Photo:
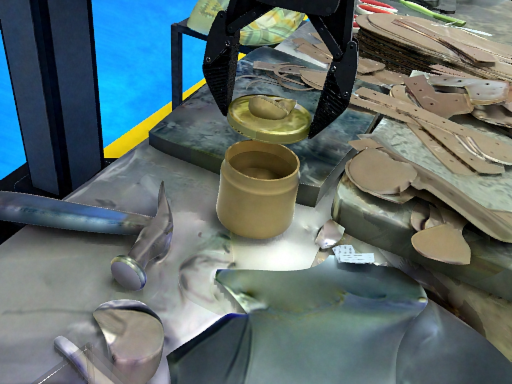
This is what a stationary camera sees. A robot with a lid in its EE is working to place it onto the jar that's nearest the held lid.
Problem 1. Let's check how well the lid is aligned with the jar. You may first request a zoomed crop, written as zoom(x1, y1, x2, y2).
zoom(180, 80, 320, 220)
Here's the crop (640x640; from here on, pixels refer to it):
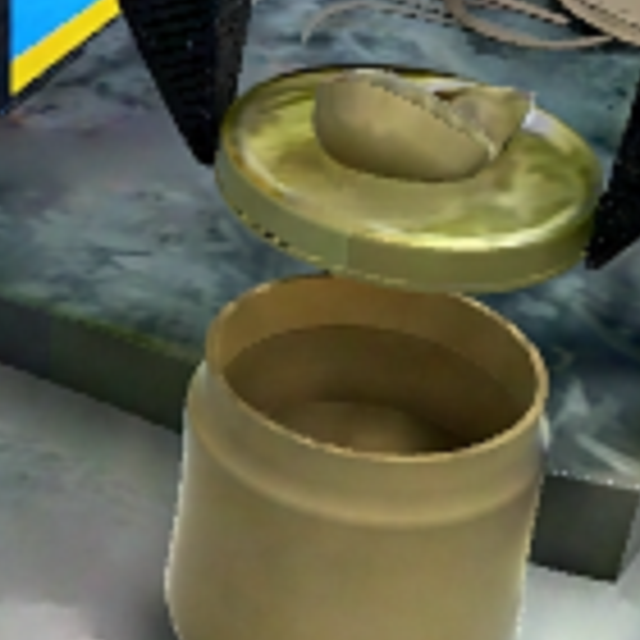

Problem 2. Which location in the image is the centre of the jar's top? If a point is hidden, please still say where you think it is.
(377, 359)

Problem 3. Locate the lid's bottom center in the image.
(407, 191)

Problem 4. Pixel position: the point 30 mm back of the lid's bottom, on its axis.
(430, 65)

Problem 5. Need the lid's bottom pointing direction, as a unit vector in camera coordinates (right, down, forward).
[-0.14, 0.80, 0.59]

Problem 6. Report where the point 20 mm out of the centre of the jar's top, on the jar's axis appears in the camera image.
(389, 284)

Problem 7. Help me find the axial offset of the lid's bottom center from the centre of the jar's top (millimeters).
44 mm

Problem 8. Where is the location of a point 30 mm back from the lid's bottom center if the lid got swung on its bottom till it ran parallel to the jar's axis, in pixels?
(427, 65)

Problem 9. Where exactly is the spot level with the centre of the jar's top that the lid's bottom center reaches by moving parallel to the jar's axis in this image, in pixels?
(381, 360)

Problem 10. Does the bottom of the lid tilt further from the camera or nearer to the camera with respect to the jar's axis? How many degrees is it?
Nearer, 0.9 degrees

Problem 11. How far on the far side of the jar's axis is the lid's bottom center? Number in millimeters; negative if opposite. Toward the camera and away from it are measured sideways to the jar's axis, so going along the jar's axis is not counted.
0

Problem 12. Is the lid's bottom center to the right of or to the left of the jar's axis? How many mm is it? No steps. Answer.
Right, 1 mm

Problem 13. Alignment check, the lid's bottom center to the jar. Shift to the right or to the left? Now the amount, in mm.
Left, 1 mm

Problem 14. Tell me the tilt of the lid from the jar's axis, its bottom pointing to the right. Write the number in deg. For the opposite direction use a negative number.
-0.9
